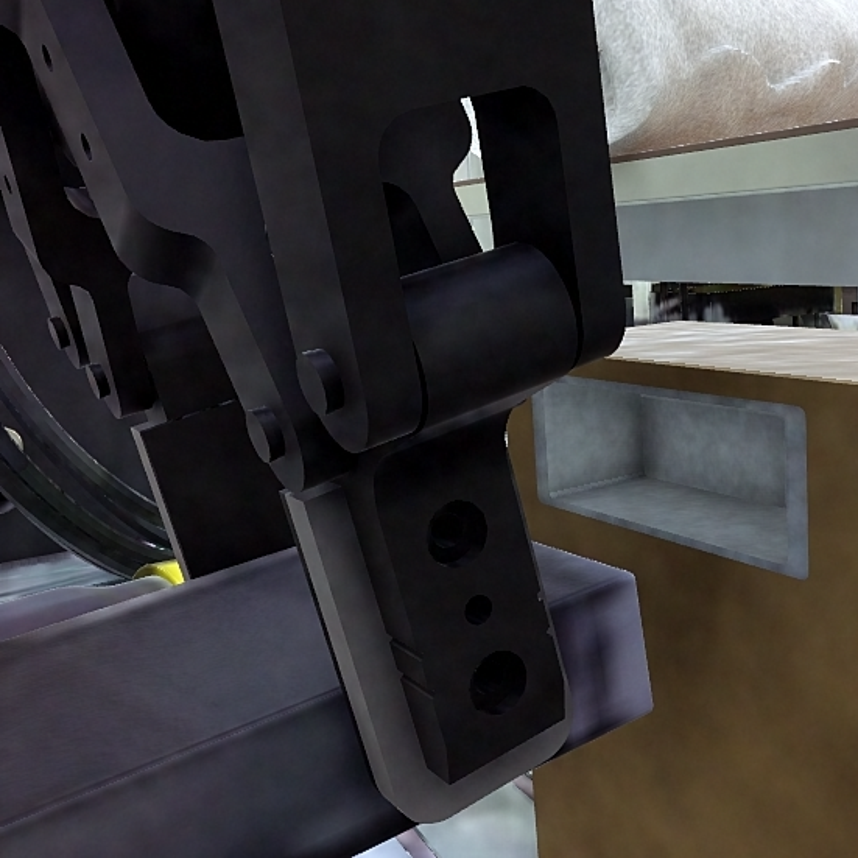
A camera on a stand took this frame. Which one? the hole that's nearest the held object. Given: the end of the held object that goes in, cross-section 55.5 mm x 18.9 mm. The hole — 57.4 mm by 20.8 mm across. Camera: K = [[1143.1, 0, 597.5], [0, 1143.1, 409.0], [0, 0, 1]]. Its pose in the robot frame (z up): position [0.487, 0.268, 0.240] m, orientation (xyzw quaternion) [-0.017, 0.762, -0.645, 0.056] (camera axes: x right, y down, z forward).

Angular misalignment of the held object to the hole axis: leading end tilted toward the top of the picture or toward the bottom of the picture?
Up

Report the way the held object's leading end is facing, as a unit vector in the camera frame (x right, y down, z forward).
[0.79, -0.25, 0.57]

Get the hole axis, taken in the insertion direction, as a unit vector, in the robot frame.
[-0.74, -0.67, 0.00]

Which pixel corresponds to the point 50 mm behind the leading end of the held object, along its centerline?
(173, 740)

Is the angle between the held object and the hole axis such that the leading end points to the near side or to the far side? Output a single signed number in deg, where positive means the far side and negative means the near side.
-1.5

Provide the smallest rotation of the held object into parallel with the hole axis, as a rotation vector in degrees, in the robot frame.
[4, -4, 0]

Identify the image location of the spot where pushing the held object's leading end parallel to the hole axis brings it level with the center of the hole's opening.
(660, 556)

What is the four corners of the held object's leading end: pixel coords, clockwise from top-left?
(421, 503), (637, 571), (658, 713), (442, 613)

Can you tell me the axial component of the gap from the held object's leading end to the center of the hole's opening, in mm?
24.8 mm

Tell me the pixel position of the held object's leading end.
(525, 595)

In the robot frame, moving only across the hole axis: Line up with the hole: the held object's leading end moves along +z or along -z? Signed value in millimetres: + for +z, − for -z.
14.7

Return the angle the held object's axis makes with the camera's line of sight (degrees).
62.0 degrees

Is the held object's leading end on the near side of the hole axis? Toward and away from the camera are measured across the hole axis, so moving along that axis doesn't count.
No

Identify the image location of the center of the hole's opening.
(650, 462)
